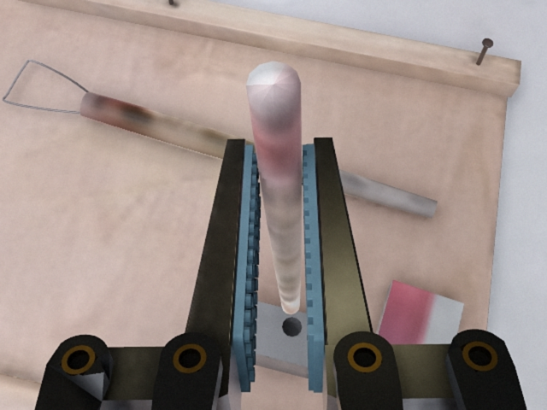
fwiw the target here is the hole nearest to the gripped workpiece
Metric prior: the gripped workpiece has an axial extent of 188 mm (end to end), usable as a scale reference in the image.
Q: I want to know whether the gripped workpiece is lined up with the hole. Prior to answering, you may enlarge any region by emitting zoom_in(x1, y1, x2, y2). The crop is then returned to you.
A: zoom_in(240, 270, 340, 370)
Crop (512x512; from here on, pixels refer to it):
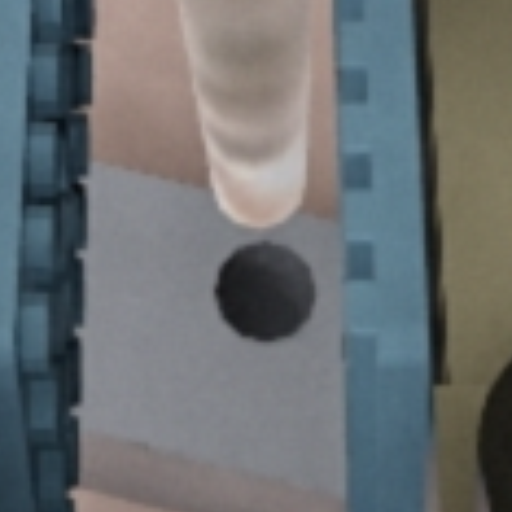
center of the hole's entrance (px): (265, 291)
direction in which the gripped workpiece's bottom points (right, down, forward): [0.04, 0.38, 0.92]
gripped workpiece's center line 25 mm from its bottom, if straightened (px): (274, 105)
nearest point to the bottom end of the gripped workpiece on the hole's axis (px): (285, 205)
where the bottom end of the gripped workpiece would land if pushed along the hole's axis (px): (241, 270)
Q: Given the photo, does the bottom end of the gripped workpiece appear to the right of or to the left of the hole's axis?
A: left
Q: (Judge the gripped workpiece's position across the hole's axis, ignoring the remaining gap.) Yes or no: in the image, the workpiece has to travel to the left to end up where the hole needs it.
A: No
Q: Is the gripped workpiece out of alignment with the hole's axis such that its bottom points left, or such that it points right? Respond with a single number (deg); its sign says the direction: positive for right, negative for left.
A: +4
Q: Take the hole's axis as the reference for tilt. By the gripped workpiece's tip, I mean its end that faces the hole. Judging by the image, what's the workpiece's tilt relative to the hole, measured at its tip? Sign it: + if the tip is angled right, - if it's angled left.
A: 4°
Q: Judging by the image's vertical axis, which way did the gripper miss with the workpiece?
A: Up
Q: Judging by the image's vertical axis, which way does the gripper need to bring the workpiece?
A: Down
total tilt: 4°
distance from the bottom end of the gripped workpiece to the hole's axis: 3 mm
